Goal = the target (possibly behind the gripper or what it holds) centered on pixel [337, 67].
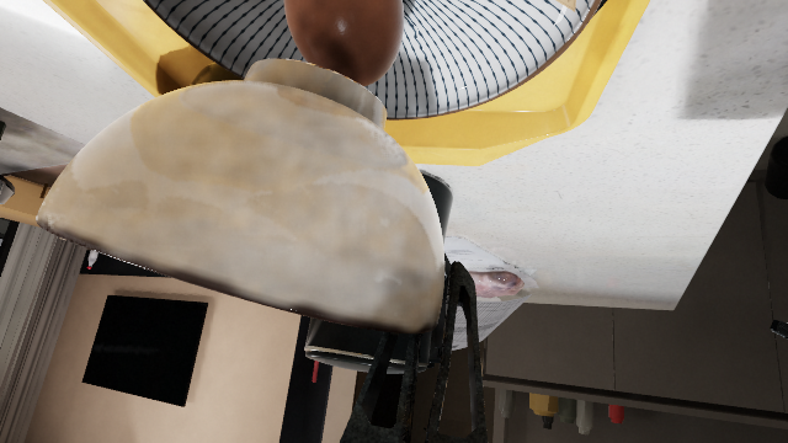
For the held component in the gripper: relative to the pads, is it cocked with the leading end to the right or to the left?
Right

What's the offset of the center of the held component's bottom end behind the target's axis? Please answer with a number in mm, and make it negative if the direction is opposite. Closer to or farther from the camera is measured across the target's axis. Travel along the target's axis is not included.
-5.4

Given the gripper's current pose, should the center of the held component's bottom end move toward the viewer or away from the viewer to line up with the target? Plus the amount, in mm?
Away, 5.4 mm

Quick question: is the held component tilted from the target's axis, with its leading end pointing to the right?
Yes

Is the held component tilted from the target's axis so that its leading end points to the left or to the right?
Right

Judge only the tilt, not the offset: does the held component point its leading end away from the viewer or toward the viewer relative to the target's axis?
Toward

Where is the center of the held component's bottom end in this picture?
(320, 93)

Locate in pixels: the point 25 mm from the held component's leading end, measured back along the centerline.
(300, 163)

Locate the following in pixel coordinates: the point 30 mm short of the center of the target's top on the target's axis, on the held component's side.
(324, 142)

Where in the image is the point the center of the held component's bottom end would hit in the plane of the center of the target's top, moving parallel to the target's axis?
(327, 55)

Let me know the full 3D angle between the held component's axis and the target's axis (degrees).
12°
